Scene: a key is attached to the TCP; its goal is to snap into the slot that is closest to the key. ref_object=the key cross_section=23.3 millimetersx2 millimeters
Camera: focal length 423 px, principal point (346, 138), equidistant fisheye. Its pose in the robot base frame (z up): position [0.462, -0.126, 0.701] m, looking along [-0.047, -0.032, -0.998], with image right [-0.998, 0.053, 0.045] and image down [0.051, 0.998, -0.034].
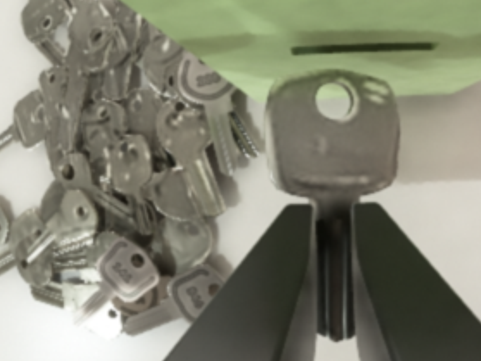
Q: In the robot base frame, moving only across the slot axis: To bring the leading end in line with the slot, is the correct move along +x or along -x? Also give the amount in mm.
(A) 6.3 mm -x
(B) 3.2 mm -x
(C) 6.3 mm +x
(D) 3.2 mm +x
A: A
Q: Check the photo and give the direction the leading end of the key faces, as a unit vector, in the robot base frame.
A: [-0.03, -1.00, -0.03]
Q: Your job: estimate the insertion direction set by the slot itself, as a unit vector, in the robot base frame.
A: [0.00, -1.00, 0.00]
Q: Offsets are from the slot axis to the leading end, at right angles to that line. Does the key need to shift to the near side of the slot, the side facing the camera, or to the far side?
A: far
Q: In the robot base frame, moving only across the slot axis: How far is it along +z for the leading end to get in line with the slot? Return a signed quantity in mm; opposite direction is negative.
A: -6.2
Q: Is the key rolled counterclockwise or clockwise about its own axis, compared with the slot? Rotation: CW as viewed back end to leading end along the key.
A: Clockwise
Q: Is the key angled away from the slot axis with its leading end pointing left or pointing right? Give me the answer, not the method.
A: Right
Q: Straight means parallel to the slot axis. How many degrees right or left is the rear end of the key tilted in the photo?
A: 2° left.
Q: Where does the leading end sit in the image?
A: (333, 69)
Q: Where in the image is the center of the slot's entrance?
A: (365, 48)
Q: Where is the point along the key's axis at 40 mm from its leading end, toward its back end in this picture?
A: (338, 304)
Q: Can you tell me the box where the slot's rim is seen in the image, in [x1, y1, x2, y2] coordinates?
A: [289, 42, 441, 55]
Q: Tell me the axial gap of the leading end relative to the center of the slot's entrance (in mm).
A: 5.0 mm
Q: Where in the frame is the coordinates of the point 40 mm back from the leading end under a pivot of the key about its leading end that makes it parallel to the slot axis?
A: (345, 301)
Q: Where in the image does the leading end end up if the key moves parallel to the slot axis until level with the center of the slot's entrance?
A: (331, 40)
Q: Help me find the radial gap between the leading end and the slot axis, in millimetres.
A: 8.9 mm
